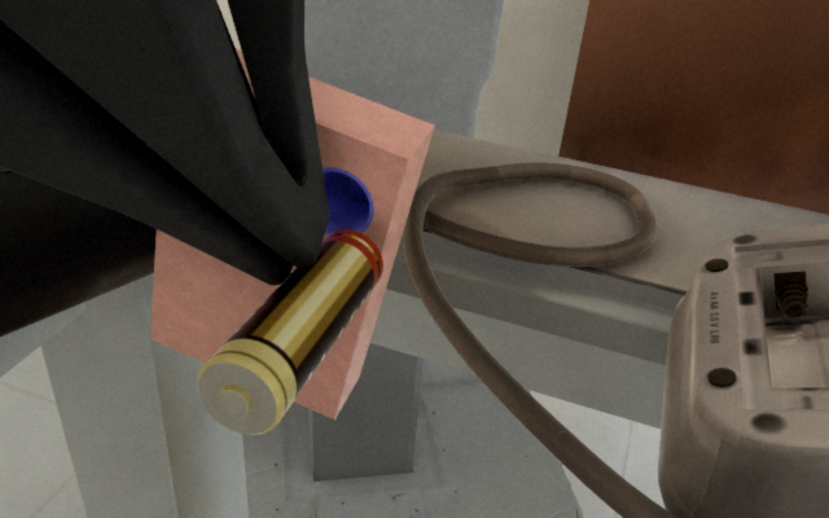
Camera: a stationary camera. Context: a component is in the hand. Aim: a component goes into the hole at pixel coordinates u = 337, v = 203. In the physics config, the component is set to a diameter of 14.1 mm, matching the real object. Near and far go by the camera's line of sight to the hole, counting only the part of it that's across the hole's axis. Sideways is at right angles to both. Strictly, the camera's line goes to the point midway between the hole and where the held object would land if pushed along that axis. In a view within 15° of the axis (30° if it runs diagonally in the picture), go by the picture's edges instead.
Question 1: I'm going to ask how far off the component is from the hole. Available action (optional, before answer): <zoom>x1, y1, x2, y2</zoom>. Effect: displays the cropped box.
<zoom>200, 150, 560, 510</zoom>
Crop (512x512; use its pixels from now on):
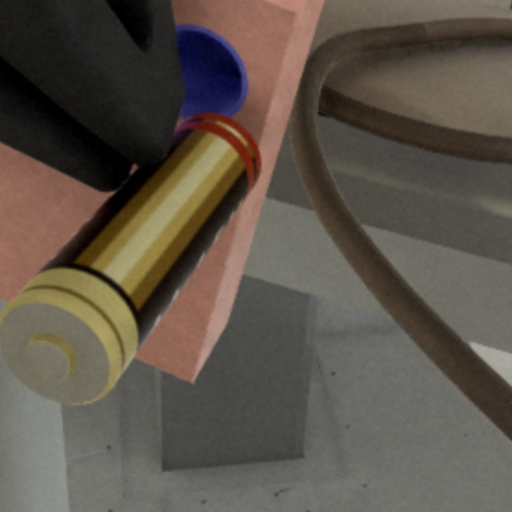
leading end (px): (217, 154)
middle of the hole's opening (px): (196, 75)
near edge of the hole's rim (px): (221, 42)
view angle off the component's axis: 34°
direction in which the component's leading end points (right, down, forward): [0.28, -0.43, 0.86]
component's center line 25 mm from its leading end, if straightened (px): (143, 254)
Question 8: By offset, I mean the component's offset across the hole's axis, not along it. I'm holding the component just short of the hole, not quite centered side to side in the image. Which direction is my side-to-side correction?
Leftward.
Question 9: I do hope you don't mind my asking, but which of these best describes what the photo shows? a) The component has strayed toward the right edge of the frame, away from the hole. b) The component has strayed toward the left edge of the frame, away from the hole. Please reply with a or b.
a
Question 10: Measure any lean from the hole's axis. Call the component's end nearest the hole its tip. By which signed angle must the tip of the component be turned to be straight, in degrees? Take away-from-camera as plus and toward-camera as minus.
-5°
